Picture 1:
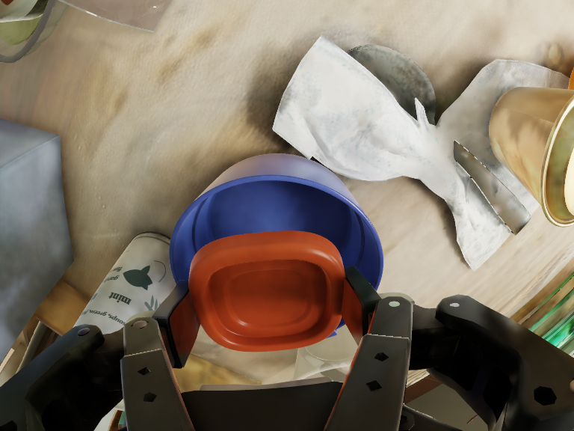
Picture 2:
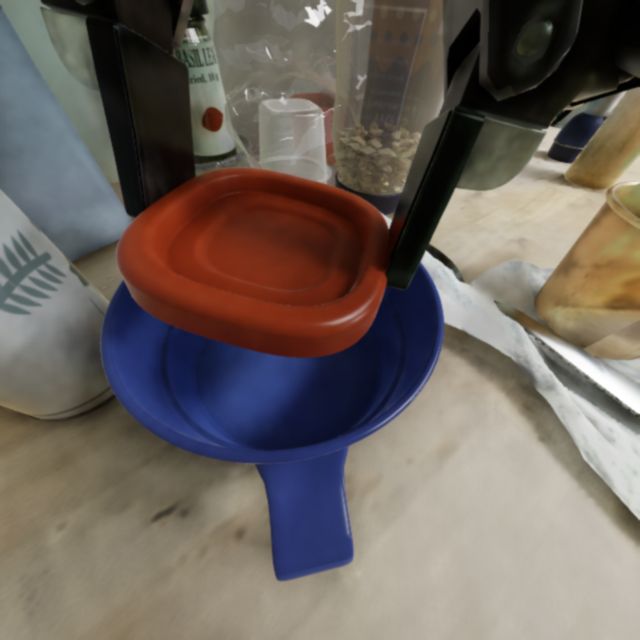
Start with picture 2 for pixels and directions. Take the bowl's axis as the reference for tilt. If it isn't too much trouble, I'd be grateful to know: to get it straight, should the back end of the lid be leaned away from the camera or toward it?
Away
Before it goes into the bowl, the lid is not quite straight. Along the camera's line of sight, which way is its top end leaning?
Toward the camera
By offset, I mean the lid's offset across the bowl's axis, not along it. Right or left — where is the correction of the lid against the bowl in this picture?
Right
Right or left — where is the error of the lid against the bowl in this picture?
Left
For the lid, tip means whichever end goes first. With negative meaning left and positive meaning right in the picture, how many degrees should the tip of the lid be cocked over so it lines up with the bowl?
5.7°
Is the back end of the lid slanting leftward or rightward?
It slants rightward.
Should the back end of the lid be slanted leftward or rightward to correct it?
It should be slanted leftward.
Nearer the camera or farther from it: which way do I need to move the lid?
Nearer the camera.
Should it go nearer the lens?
Yes
